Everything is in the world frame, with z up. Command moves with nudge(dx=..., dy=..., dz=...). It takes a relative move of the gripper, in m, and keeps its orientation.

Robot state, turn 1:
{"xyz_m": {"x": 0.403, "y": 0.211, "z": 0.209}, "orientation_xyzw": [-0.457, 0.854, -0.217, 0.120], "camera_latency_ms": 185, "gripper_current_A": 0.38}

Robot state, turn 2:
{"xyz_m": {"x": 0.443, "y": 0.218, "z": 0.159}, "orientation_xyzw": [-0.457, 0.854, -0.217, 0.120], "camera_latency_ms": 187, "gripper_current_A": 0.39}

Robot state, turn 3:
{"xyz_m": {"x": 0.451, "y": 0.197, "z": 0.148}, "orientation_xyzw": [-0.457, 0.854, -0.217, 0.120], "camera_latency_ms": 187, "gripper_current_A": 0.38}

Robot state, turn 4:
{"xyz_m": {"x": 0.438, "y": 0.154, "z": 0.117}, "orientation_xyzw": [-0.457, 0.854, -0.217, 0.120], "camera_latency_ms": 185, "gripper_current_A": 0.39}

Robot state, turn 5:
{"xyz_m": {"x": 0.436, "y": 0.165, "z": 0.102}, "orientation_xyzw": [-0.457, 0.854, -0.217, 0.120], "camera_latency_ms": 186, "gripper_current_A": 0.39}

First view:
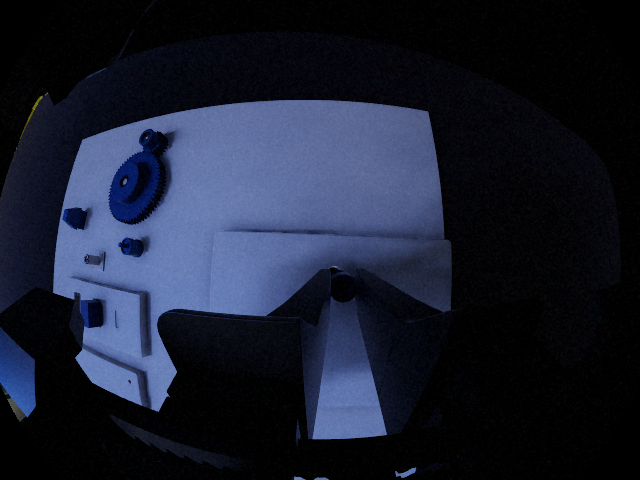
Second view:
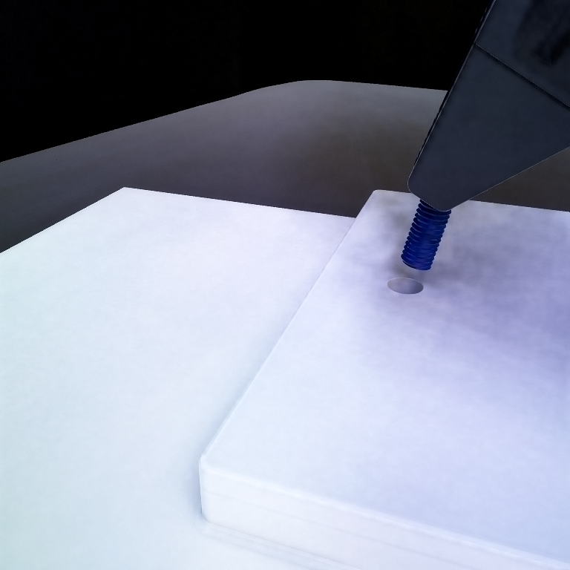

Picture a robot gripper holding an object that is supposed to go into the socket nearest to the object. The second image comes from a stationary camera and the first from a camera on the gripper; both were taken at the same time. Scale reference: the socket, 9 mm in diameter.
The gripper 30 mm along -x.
nudge(dx=-0.030, dy=0.000, dz=0.000)
